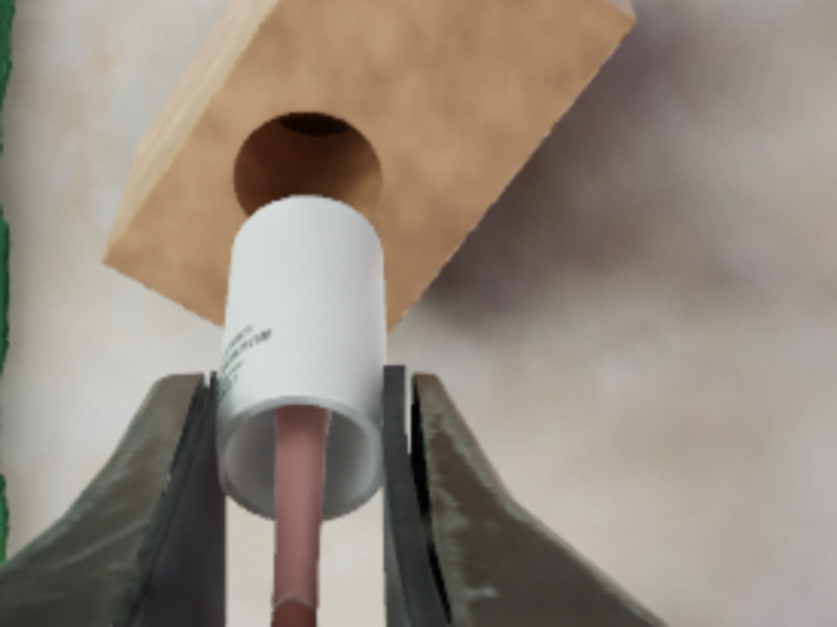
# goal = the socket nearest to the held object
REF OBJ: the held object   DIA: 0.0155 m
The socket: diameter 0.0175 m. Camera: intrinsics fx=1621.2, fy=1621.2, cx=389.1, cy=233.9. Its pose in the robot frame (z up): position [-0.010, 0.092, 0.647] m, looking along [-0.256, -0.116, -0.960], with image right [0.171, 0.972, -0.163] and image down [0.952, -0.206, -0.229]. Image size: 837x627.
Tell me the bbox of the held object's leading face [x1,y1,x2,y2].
[232, 192, 382, 313]
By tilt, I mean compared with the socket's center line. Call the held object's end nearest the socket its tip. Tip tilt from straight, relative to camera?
5.7° toward the camera.
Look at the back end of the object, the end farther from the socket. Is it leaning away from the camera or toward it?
Away
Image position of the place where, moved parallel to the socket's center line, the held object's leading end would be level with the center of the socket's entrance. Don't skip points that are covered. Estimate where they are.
(317, 152)
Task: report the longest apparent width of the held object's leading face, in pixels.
150 px
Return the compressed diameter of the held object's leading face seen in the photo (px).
122 px
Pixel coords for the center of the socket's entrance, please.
(307, 179)
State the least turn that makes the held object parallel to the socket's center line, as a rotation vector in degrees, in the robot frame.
[0, -6, 0]
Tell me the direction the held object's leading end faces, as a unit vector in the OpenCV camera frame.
[-0.02, -0.57, 0.82]
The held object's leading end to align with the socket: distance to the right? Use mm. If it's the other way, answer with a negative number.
-0.8
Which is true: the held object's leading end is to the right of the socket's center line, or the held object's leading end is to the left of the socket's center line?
Right
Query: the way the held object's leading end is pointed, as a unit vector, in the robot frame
[-0.76, 0.00, -0.65]
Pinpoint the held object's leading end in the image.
(307, 254)
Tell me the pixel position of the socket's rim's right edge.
(382, 186)
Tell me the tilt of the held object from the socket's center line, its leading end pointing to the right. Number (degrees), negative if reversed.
-1.8
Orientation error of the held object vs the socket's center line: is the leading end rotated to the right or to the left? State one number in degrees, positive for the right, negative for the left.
-1.8
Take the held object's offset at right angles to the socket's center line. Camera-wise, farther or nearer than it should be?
Nearer
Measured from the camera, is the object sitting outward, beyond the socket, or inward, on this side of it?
Inward
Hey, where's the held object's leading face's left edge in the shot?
(232, 248)
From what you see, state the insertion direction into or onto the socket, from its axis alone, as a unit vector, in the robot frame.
[-0.69, 0.00, -0.73]
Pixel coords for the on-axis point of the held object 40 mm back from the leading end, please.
(297, 535)
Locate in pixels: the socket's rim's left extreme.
(233, 172)
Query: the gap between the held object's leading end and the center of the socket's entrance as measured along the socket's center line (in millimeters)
23.8 mm
